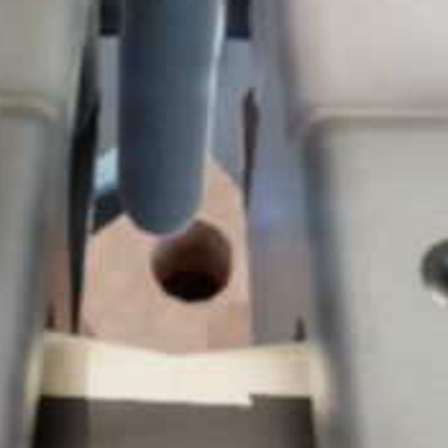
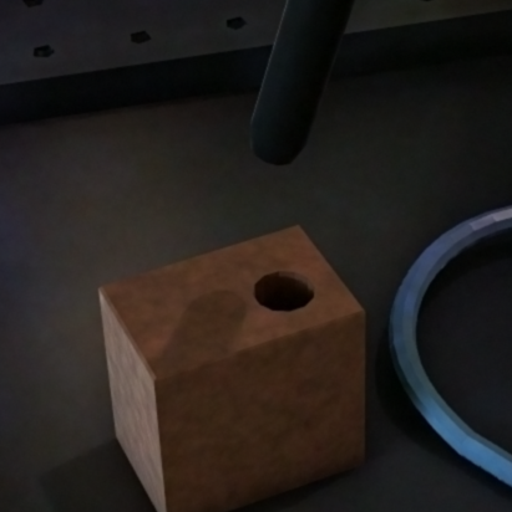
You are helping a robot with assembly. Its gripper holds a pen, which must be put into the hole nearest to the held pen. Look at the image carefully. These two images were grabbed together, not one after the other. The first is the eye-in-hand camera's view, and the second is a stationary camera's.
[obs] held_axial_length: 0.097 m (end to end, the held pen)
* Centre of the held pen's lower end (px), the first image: (160, 204)
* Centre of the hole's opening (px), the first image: (192, 260)
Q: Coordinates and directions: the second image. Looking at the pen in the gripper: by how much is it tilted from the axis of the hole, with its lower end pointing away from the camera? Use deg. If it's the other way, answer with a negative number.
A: 5
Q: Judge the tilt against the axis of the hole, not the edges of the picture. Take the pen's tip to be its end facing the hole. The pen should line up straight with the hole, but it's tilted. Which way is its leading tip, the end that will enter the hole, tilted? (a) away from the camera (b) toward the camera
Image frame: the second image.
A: a
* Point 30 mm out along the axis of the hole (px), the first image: (195, 189)
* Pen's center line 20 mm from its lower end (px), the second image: (300, 64)
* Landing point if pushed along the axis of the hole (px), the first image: (161, 274)
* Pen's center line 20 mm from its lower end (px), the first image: (164, 103)
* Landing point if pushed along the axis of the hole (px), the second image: (278, 275)
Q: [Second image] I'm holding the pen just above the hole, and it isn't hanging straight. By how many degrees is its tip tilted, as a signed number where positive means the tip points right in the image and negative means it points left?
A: -15°
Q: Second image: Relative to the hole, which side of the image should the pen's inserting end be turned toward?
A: Right
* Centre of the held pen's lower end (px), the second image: (274, 148)
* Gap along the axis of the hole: 30 mm
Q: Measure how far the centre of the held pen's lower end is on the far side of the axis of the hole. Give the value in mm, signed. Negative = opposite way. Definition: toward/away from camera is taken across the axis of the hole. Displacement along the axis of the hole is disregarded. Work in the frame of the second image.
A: 5
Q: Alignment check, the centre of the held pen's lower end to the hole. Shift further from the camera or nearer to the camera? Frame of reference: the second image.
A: Nearer
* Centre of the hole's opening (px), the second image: (284, 291)
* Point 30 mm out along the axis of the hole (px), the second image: (280, 164)
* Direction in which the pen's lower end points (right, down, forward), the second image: [-0.17, 0.69, 0.70]
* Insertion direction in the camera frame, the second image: [0.08, 0.77, 0.63]
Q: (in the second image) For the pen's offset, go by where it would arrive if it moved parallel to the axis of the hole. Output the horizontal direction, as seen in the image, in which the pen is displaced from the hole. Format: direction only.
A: left
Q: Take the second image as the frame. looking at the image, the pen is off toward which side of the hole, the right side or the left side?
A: the left side
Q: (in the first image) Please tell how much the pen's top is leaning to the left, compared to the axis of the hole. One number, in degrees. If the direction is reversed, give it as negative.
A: -1
